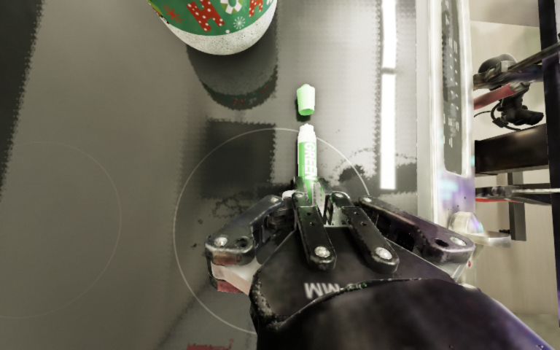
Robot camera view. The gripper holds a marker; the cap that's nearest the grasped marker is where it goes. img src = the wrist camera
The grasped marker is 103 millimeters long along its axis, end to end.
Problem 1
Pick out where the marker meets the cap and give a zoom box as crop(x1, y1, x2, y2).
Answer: crop(260, 90, 360, 190)
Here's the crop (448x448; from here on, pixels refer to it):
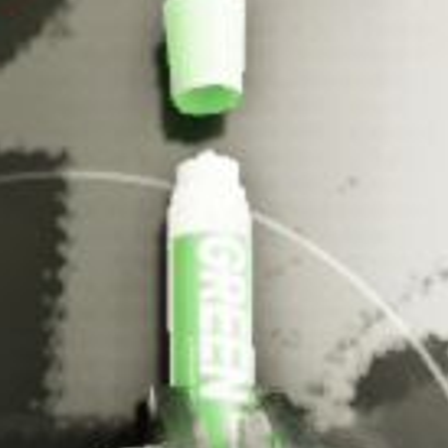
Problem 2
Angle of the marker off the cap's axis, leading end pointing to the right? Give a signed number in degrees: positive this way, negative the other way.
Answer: 1.0
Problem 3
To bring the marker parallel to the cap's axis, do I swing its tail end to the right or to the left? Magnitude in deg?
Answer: 1.0° right
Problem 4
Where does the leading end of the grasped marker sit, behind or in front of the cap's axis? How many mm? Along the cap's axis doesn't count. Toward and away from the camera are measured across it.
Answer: 2 mm in front
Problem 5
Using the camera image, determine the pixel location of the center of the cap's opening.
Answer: x=207, y=99
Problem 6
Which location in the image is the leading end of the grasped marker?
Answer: x=207, y=152
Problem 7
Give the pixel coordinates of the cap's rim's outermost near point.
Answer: x=206, y=85
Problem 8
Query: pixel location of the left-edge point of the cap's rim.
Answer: x=175, y=102
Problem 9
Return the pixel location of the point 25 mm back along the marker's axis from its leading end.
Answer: x=209, y=259
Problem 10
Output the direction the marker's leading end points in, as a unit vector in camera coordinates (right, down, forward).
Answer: [0.00, -0.99, 0.11]
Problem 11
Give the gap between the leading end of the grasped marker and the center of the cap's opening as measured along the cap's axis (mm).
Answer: 13
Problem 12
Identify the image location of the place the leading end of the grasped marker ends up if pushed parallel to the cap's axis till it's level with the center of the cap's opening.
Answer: x=205, y=96
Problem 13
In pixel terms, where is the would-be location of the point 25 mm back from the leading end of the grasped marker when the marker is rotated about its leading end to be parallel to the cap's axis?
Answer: x=211, y=259
